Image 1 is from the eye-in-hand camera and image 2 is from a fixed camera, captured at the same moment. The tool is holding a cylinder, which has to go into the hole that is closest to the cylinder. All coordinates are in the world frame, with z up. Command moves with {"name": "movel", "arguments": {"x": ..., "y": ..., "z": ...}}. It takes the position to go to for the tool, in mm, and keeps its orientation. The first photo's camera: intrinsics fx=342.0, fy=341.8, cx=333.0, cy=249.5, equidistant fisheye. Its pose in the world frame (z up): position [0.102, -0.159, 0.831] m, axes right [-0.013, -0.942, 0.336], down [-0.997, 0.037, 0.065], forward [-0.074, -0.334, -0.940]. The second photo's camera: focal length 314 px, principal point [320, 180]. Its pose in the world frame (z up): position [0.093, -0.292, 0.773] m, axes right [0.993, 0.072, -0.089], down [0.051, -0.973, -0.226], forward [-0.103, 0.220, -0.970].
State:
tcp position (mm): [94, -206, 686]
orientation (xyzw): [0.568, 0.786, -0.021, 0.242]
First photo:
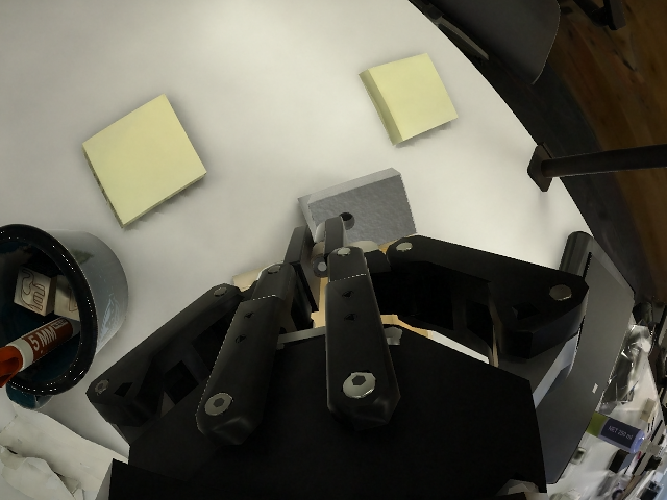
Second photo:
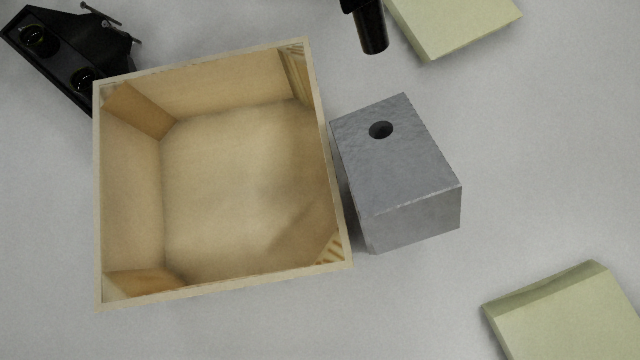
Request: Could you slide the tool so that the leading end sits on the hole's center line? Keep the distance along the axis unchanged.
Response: {"name": "movel", "arguments": {"x": 90, "y": -216, "z": 689}}
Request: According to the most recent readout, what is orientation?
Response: [0.568, 0.786, -0.021, 0.242]
